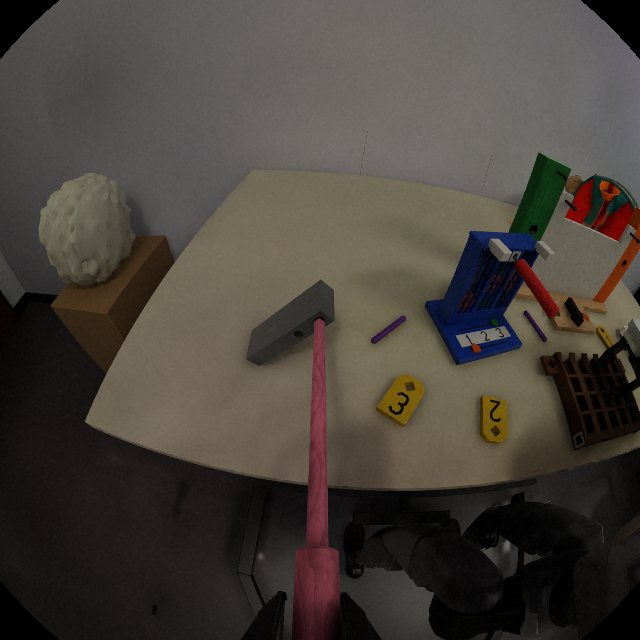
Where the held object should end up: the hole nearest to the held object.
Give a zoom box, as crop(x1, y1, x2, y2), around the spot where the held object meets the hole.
crop(260, 290, 360, 390)
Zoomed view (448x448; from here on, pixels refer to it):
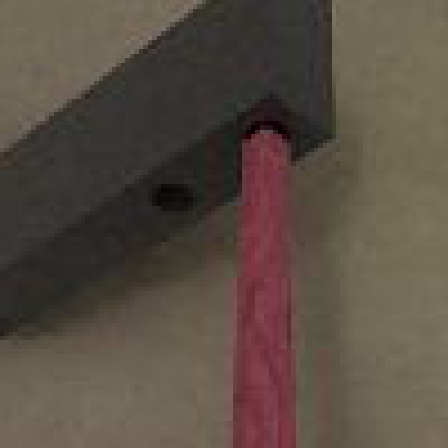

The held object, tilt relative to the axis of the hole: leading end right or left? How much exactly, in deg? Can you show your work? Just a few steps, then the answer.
Leading end at (266, 134)
50 mm back along its center line: (264, 275)
If it were straight, that would be at (262, 342)
The difference has a component of 1.4 px right
At about 5.71 px/mm, that's 1.4 / 5.71 = 0.2 mm
Its rear end leans asin(0.2 / 50) = 0° that way
Final answer: 0°

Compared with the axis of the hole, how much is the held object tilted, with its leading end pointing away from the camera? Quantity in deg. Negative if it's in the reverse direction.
+20

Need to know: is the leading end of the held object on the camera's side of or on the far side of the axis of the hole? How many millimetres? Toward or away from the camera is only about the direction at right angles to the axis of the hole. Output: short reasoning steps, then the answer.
Leading end at (266, 134), hole at (268, 137)
Gap along the axis ≈ 1.1 mm
Pushed straight in, it lands at (266, 130)
Its miss has a component of 7.1 px towards the camera
Scale that way ≈ 3.23 px/mm
Offset = 7.1 / 3.23 = 2.2 mm
Final answer: 2.2 mm to the camera's side
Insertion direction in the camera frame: [0.01, -0.75, 0.66]
